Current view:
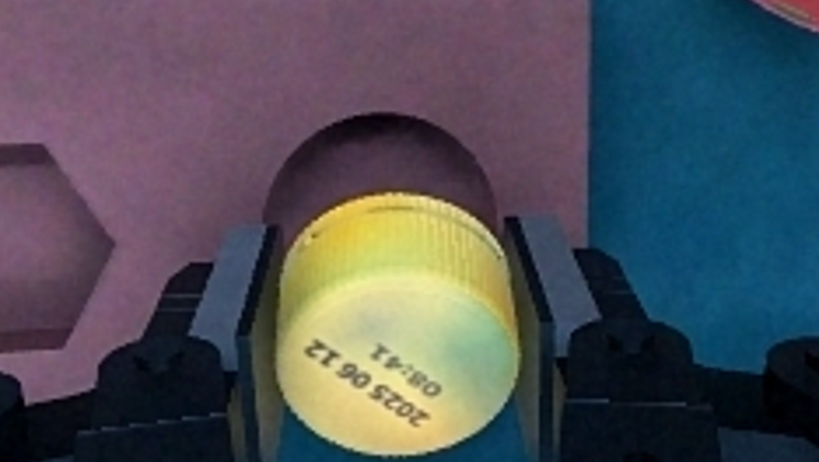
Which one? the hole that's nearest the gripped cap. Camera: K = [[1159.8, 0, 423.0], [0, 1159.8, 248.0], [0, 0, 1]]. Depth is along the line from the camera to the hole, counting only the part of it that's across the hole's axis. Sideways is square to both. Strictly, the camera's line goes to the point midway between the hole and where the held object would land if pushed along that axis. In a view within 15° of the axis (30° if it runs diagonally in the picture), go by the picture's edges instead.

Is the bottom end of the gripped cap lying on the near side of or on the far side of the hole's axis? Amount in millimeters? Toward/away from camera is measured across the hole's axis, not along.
4 mm to the far side
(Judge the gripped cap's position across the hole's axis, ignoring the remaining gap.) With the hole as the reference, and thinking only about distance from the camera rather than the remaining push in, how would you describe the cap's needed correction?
Closer to the camera
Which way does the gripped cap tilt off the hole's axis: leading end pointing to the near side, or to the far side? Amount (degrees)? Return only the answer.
17 deg to the near side
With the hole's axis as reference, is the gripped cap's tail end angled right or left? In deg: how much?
13 deg left
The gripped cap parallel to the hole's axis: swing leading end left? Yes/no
yes
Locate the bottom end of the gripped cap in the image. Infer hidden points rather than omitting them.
[395, 290]
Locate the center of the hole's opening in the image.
[381, 230]
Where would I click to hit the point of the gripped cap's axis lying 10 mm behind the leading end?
[397, 338]
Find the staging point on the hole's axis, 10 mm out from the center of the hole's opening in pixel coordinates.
[389, 247]
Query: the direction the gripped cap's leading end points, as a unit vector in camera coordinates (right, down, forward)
[-0.04, -0.57, 0.82]
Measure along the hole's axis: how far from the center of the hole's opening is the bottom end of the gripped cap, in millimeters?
Hard to tell when looking along the axis: about 4 to 22 mm. A look from the side would help.
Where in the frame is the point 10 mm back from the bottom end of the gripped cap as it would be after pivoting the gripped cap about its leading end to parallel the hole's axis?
[405, 312]
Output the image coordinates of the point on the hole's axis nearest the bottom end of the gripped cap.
[394, 259]
